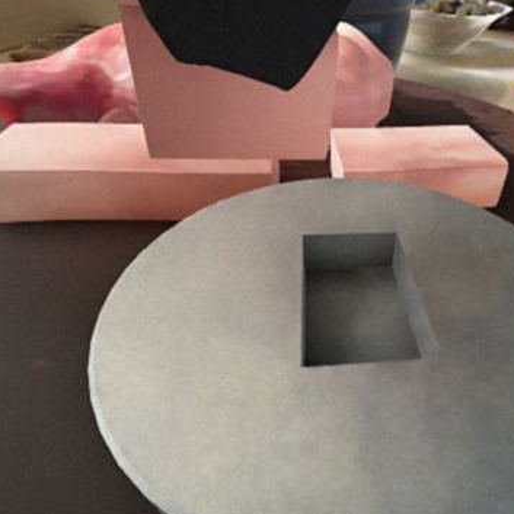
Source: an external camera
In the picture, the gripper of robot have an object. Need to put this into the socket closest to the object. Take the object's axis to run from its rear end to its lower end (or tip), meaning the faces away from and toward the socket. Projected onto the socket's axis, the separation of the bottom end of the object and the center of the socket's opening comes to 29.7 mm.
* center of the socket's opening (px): [359, 286]
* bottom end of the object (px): [229, 118]
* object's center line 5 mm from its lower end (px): [227, 88]
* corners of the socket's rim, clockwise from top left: [298, 235], [399, 232], [442, 356], [301, 368]
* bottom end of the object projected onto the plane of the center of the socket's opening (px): [253, 249]
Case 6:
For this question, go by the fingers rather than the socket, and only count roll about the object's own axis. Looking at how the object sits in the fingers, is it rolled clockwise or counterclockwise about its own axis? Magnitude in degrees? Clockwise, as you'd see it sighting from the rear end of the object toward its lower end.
counterclockwise, 1°
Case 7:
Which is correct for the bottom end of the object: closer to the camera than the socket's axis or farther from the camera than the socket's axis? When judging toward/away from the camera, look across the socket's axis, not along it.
farther
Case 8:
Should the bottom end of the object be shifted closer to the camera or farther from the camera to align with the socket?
closer
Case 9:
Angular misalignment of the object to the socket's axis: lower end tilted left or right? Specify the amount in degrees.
left, 7°
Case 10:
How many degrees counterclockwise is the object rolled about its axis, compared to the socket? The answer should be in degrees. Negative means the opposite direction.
13
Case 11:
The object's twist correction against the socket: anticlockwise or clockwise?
The twist correction is clockwise.
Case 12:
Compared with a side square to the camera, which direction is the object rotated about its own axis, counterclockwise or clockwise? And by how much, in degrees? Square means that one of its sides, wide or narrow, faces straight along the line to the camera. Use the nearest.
counterclockwise, 6°
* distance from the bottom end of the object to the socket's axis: 28 mm
